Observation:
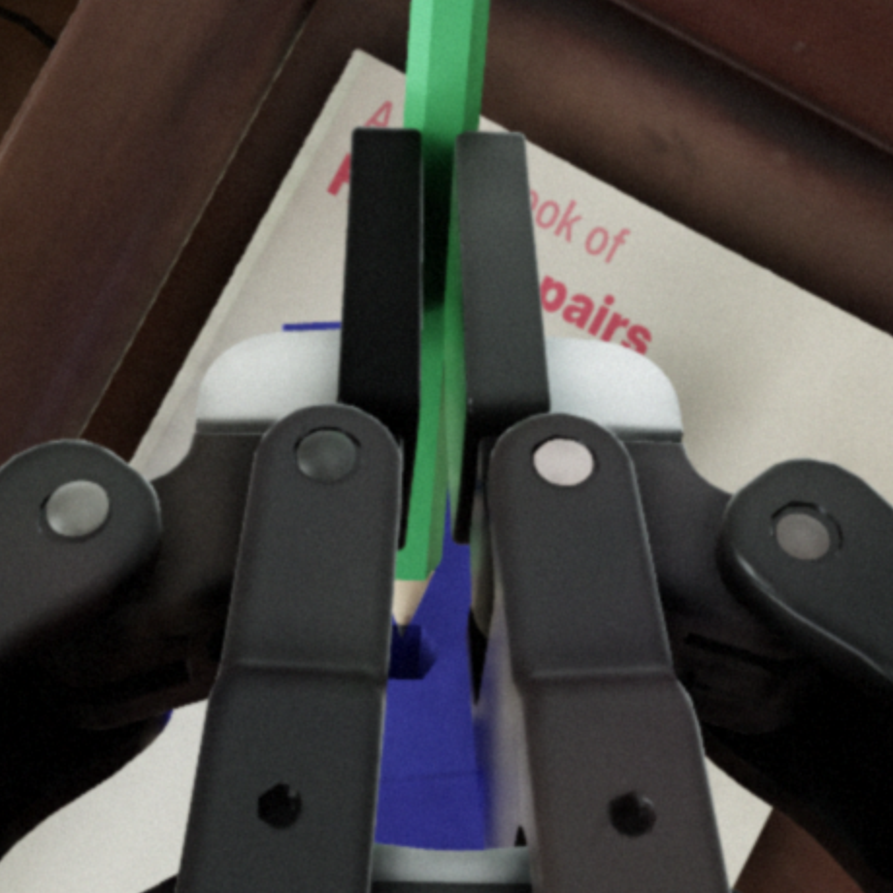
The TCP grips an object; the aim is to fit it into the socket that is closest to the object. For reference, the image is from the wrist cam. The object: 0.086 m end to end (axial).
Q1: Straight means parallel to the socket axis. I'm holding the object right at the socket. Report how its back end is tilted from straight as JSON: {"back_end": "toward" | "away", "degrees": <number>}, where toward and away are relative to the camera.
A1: {"back_end": "away", "degrees": 9}
